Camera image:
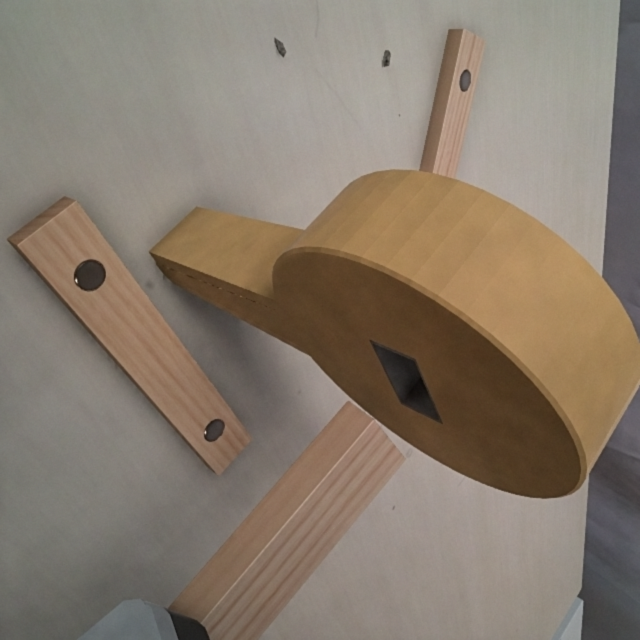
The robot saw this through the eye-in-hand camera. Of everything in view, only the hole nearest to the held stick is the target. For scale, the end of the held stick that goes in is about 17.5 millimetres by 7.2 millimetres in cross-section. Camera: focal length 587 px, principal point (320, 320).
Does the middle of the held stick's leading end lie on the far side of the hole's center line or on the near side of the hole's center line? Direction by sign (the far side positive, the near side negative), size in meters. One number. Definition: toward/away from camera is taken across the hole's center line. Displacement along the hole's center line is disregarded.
0.0029
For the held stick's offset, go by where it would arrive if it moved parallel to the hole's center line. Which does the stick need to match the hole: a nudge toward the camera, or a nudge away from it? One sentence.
It needs a nudge toward the camera.
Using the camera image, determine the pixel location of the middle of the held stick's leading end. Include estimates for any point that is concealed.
(378, 430)
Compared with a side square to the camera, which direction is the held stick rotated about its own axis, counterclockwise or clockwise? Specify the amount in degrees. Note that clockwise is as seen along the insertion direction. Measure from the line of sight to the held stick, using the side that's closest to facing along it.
counterclockwise, 33°
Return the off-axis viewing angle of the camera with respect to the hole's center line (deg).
70°
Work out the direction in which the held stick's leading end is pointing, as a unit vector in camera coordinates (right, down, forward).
[0.66, -0.72, 0.19]
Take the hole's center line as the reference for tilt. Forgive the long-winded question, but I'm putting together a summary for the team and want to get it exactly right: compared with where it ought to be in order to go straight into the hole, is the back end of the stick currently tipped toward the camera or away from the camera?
Away
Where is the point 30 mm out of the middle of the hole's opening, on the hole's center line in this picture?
(309, 512)
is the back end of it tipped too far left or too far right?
left
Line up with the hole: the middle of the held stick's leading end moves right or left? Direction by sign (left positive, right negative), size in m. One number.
0.0010
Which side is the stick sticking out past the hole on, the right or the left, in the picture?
right
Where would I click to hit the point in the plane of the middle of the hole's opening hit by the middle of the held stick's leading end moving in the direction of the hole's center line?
(408, 390)
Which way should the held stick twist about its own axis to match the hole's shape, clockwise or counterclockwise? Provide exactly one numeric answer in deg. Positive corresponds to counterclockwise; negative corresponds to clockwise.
0
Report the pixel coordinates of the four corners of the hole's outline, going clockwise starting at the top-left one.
(372, 343), (414, 361), (440, 421), (401, 402)
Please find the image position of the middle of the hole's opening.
(407, 383)
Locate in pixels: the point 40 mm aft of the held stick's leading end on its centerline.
(232, 602)
